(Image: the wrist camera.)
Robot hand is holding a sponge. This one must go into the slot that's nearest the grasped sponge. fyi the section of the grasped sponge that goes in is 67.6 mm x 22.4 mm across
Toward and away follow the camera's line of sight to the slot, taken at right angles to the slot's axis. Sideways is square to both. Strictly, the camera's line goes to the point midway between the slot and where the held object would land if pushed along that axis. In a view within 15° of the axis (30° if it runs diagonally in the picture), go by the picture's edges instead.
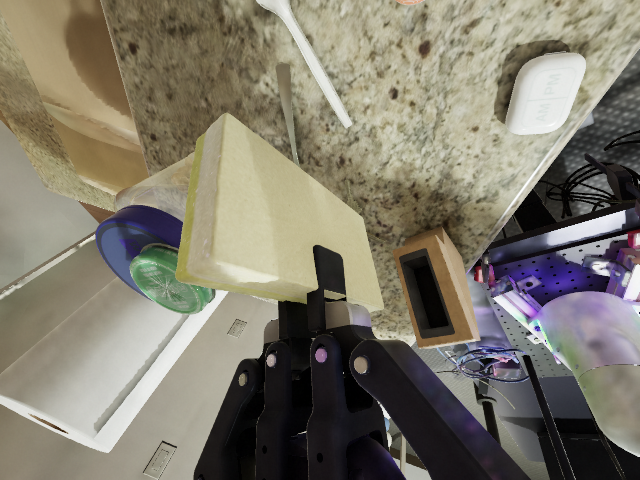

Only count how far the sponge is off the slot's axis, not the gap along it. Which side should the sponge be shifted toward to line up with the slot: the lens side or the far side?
the lens side
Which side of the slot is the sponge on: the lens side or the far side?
the far side
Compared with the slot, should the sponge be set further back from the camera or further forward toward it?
Further forward
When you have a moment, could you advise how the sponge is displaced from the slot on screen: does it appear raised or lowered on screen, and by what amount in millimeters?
Lowered, 4.1 mm
